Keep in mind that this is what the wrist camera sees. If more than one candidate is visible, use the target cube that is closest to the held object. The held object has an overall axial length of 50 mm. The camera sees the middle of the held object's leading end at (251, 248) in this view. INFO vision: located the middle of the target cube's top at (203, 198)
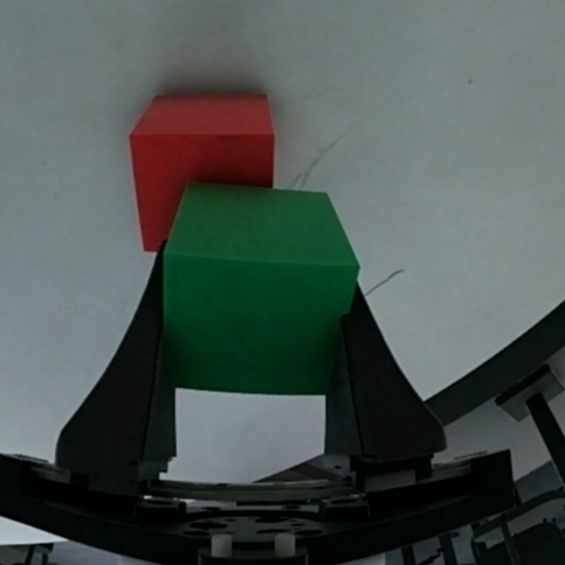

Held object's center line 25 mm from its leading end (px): (252, 285)
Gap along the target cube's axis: 4 mm
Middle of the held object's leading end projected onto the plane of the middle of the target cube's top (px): (251, 241)
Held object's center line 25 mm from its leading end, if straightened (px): (252, 292)
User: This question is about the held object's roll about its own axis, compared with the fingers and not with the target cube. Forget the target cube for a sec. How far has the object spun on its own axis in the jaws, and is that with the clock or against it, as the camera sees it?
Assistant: 5 degrees with the clock
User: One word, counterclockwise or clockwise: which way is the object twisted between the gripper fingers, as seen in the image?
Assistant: clockwise
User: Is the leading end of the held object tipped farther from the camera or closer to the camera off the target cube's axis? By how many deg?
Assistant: 6° farther
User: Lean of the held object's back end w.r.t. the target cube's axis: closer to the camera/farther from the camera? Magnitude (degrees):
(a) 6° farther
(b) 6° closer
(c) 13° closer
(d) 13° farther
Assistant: b
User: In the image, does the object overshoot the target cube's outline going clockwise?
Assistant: Yes.
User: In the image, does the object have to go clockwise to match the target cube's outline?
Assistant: No.
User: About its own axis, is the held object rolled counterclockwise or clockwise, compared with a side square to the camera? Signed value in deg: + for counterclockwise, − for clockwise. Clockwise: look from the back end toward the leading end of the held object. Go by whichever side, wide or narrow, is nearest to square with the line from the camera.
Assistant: -7
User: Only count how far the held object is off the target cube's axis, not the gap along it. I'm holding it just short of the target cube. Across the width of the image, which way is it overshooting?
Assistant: To the right.
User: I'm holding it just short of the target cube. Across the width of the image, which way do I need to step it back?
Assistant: To the left.
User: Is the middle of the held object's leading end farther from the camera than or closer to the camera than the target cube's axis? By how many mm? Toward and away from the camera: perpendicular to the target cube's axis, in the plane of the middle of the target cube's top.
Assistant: 18 mm farther
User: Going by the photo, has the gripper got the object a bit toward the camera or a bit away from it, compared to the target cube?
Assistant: A bit away from the camera, 18 mm.
